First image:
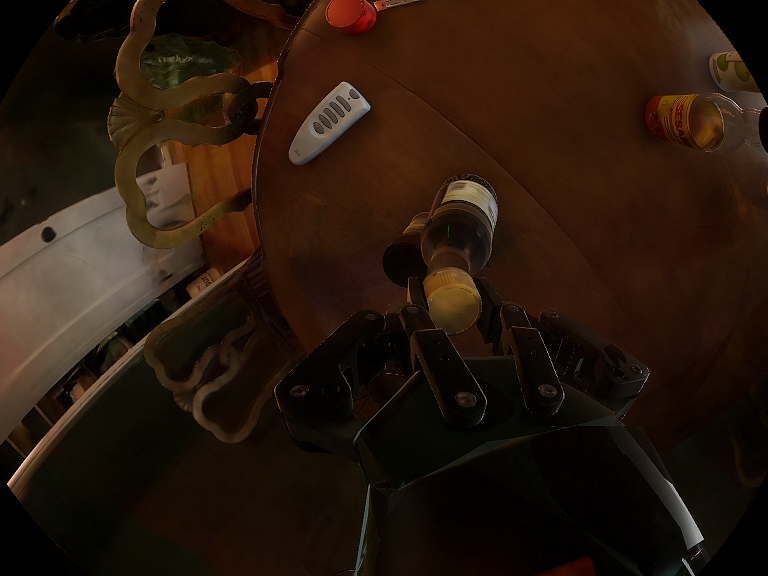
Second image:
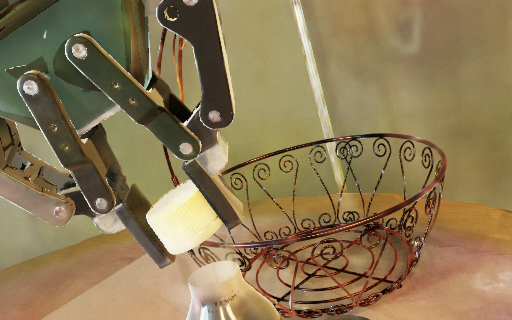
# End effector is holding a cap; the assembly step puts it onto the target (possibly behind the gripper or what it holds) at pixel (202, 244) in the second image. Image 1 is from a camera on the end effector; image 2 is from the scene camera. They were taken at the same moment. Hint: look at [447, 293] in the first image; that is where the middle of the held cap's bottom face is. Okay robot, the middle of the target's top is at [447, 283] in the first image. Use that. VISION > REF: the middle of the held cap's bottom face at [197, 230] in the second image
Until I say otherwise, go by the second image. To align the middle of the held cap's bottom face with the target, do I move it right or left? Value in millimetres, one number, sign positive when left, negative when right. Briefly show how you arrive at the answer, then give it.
Leading end at [197, 230], target at [202, 244]
Gap along the axis ≈ 5.7 mm
Pushed straight on, it lands at [201, 241]
Its miss has a component of 0.2 px left
Scale that way ≈ 2.14 px/mm
Offset = 0.2 / 2.14 = 0.1 mm
Answer: -0.1
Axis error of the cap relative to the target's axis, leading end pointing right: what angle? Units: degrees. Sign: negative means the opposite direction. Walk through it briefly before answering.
Leading end at [197, 230]
20 mm back along its center line: [174, 197]
If it were straight, that would be at [185, 192]
The difference has a component of 12.3 px left
At about 2.18 px/mm, that's 12.3 / 2.18 = 5.6 mm
Its rear end leans asin(5.6 / 20) = 16° that way, so its leading end points right
Answer: +16
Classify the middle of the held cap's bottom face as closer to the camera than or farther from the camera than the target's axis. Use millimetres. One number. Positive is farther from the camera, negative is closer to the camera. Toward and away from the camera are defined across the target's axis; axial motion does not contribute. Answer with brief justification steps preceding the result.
The second image: leading end at [197, 230], target at [202, 244]
The first image: leading end at [447, 293], target at [447, 283]
Let g be the gap along the axis, d the offset away from the second image's camera, and s the offset to the right in the second image
s ≈ -0.1 mm
In the second image it looks 6.6 mm out along the axis: 0.93 g + 0.36 d = 6.6
In the first image it looks 5.7 mm out along the axis: 0.51 g + 0.8 d + 0.33 s = 5.7
Solving: g = 5.7 mm, d = 3.5 mm
Answer: +3.5
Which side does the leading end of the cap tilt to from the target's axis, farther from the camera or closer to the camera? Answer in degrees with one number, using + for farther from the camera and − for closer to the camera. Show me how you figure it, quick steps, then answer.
Leading end at [197, 230]
20 mm back along its center line: [174, 197]
If it were straight, that would be at [185, 192]
The difference has a component of 0.0 px closer to the camera
At about 0.58 px/mm, that's 0.0 / 0.58 = 0.0 mm
Its rear end leans asin(0.0 / 20) = 0° that way
Answer: 0
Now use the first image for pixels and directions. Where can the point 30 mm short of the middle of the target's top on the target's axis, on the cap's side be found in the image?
[439, 313]
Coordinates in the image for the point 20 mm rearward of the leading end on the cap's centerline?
[453, 312]
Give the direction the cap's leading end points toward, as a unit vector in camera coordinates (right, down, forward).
[0.04, -0.46, 0.89]
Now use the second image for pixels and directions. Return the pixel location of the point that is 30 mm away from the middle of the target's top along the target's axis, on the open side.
[183, 185]
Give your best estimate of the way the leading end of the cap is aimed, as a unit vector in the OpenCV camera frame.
[0.52, 0.81, 0.28]
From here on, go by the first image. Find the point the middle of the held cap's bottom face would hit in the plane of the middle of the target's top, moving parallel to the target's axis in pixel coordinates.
[448, 288]
